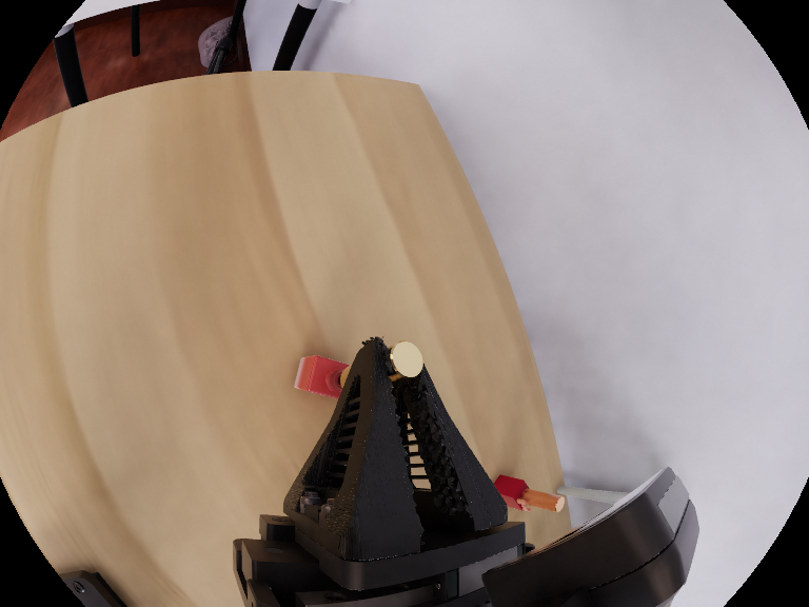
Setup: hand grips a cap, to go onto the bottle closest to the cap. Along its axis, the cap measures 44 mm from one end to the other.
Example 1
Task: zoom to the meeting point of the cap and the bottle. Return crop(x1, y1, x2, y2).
crop(290, 320, 400, 430)
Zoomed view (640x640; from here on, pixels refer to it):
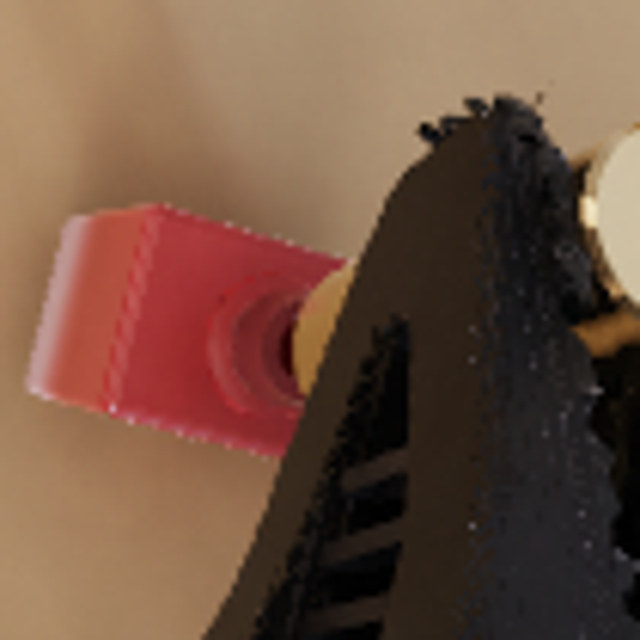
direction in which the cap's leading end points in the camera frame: [-0.57, 0.40, 0.72]
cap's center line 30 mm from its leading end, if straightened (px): [555, 371]
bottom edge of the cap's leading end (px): [390, 460]
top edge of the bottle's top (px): [314, 296]
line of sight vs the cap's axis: 29 deg
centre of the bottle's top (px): [311, 350]
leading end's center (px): [386, 359]

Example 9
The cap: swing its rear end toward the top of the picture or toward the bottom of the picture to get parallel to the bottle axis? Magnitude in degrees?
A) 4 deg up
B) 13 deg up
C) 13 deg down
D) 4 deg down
C

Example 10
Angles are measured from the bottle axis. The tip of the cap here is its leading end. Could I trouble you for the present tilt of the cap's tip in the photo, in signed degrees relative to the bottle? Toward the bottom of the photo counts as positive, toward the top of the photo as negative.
+13°

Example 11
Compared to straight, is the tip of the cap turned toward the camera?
Yes

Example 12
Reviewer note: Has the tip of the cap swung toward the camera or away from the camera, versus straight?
The tip has swung 3° toward the camera.
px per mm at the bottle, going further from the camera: 9.9
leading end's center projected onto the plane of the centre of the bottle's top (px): [308, 353]
